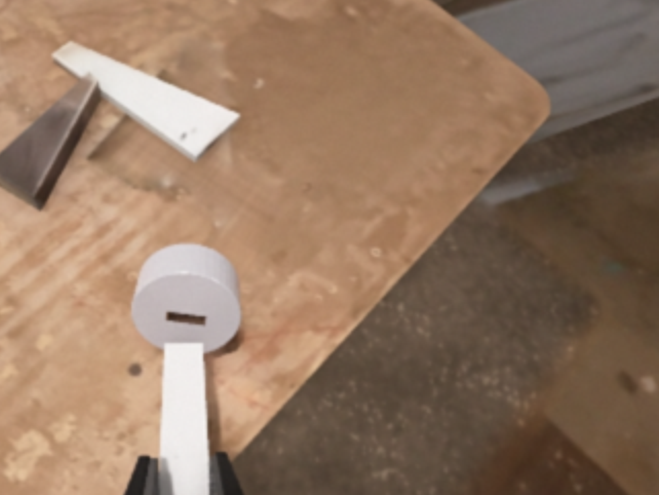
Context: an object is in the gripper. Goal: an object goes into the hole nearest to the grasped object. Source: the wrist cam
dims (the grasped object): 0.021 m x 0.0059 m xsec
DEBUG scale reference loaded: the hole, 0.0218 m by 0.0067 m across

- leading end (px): (183, 346)
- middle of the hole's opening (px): (186, 318)
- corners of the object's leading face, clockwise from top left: (164, 343), (202, 342), (202, 350), (165, 350)
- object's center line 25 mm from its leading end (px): (183, 382)
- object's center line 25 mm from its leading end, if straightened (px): (180, 382)
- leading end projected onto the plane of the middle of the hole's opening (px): (186, 317)
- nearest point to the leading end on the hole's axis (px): (183, 347)
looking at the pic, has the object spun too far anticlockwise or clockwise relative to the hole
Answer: anticlockwise
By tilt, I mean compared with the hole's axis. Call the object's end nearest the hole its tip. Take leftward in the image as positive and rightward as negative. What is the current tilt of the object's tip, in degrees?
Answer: 3.9°
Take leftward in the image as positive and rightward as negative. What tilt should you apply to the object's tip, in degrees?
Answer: -3.9°
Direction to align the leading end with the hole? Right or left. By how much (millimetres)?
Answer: 0.2 mm left
